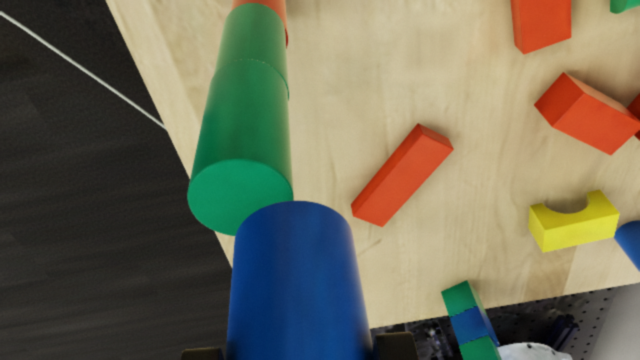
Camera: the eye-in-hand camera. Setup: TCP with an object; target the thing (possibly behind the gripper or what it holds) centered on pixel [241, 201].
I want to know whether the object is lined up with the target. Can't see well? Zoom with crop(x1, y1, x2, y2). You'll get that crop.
crop(160, 0, 520, 360)
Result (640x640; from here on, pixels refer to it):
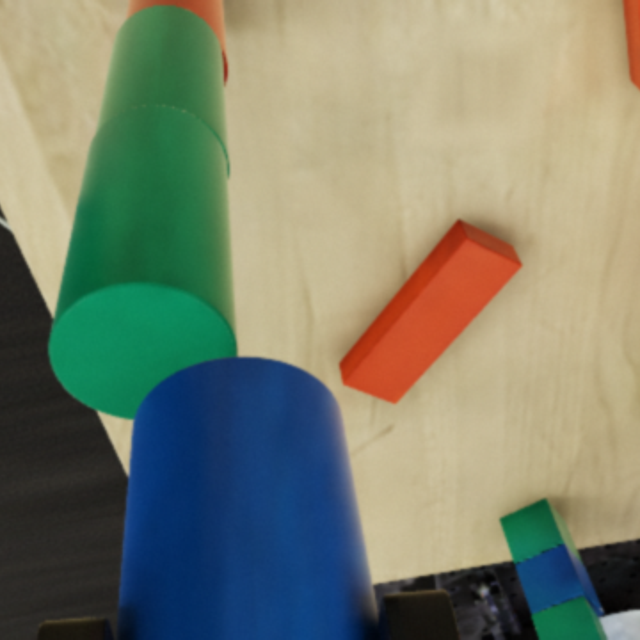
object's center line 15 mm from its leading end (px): (243, 519)
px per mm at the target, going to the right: 6.4
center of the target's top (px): (144, 358)
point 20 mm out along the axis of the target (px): (138, 456)
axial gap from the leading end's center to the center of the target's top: 18 mm
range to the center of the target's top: 13.2 cm

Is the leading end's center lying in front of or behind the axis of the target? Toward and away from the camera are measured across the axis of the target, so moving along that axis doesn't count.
in front
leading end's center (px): (238, 430)
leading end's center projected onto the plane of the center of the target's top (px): (233, 344)

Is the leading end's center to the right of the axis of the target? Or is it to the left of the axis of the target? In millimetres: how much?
14 mm right

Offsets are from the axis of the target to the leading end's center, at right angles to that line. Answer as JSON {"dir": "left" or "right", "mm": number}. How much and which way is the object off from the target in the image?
{"dir": "right", "mm": 14}
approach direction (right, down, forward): [-0.08, -0.64, 0.76]

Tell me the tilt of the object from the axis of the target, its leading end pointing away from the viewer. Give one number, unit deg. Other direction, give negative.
-1
